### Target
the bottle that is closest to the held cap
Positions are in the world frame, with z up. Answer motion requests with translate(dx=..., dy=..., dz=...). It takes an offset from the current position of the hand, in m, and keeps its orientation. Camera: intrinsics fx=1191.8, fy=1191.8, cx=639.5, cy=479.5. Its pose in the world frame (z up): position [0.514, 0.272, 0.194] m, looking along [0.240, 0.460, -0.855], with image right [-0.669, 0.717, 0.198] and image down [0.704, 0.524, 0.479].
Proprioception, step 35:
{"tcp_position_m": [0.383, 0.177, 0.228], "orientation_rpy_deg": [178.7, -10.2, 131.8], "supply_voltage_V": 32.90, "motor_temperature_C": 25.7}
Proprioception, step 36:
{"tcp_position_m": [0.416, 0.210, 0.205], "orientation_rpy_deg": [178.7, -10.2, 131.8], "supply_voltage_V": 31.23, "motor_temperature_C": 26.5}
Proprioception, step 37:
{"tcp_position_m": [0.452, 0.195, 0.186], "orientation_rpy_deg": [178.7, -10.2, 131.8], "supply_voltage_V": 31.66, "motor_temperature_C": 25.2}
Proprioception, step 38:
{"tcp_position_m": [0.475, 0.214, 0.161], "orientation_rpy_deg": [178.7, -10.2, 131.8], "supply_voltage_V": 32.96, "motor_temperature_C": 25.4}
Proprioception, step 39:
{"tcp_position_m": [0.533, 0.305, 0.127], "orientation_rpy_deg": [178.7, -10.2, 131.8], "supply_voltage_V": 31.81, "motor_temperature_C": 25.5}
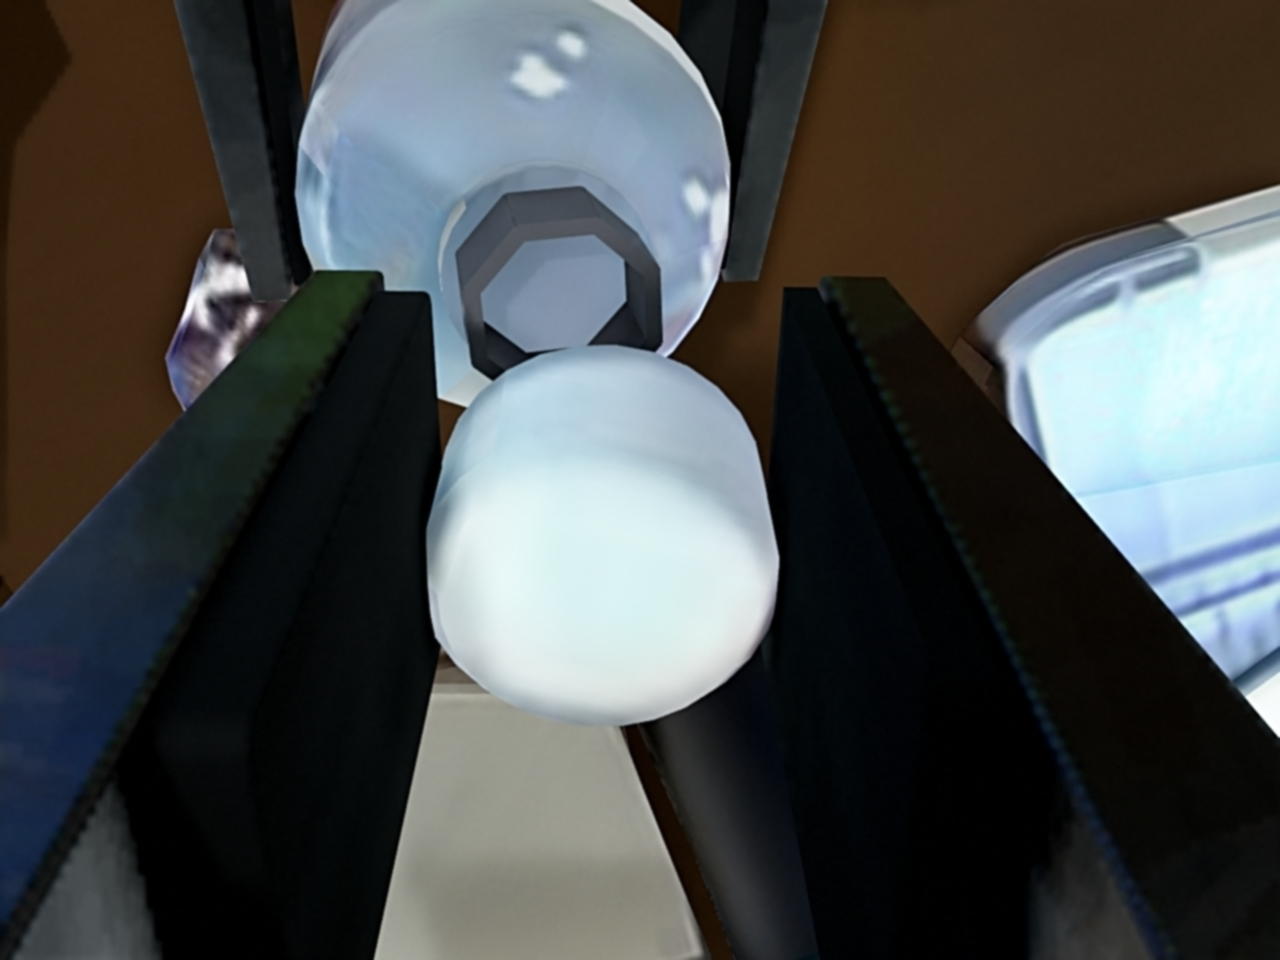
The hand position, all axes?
[0.533, 0.305, 0.127]
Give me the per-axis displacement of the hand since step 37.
[0.081, 0.110, -0.059]
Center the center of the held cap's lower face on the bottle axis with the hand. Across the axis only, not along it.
translate(dx=-0.004, dy=-0.003, dz=0.000)
